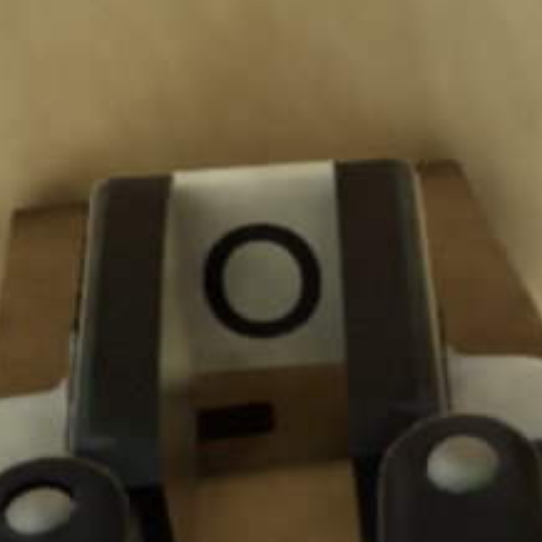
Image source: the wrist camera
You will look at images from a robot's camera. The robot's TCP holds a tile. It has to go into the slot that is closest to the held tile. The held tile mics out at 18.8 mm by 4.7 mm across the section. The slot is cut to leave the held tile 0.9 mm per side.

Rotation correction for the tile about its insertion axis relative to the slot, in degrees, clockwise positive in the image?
-6
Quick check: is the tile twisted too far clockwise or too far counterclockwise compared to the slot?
clockwise
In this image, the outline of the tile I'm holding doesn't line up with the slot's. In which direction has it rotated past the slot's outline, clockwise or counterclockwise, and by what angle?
Clockwise, 6°.
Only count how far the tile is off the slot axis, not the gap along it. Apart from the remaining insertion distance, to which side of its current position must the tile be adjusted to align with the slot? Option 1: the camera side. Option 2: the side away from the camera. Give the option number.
1
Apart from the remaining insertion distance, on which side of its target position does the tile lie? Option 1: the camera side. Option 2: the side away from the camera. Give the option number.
2
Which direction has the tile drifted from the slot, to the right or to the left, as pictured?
It has drifted to the right.
